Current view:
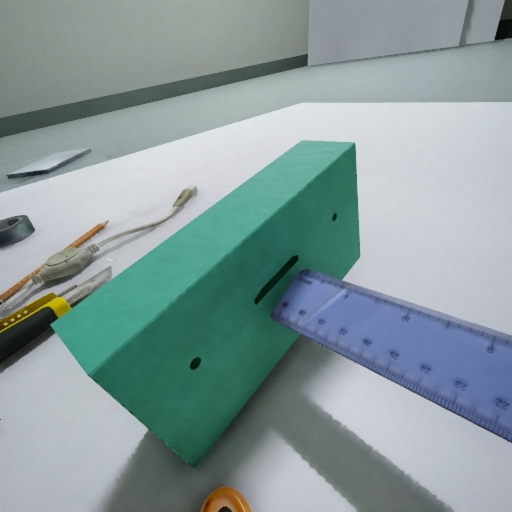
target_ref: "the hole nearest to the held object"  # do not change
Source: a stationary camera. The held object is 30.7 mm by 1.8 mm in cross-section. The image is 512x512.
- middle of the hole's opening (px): (277, 277)
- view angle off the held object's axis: 54°
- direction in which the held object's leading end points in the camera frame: [-0.69, -0.23, 0.68]
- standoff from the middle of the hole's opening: 2.1 mm
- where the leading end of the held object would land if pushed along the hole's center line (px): (281, 290)
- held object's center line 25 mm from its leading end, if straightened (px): (329, 311)

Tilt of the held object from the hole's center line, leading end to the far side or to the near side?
far side

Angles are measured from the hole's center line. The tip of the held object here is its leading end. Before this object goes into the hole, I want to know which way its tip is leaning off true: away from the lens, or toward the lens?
Away from the lens

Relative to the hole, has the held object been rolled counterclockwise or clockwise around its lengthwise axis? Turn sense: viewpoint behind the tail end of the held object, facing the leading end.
counterclockwise

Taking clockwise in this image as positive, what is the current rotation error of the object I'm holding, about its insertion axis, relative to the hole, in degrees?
-14°

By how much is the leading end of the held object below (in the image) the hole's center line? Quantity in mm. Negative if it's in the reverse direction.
5.0

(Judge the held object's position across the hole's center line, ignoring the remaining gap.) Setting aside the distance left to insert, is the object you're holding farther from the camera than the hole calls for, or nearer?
Farther

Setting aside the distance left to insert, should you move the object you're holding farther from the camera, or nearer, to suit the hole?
Nearer
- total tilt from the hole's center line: 4°
